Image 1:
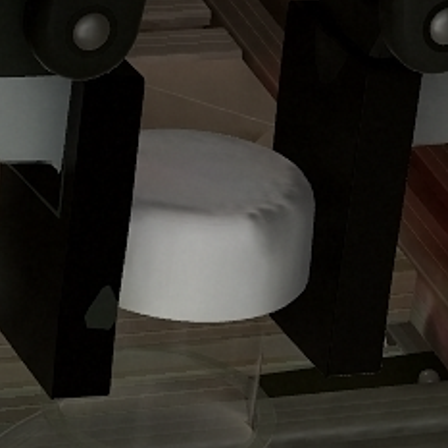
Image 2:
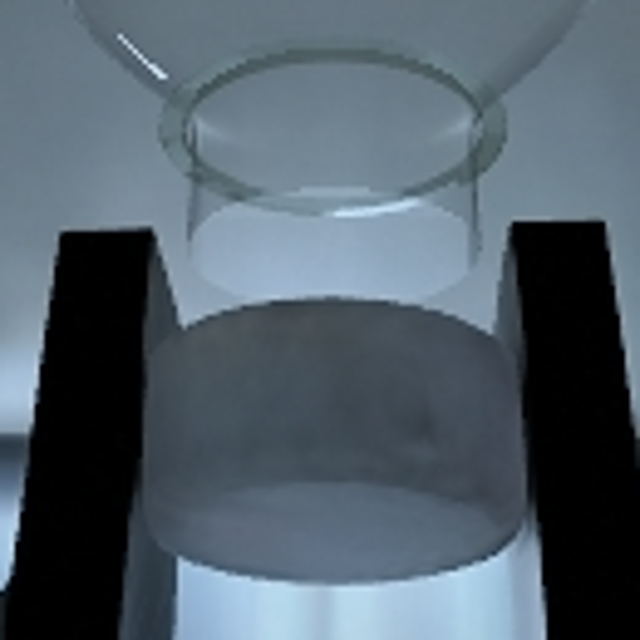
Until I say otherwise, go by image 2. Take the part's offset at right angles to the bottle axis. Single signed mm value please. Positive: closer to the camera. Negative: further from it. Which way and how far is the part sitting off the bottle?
-2.0

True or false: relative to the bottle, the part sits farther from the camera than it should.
True

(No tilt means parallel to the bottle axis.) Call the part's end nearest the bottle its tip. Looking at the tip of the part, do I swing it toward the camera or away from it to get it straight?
Toward
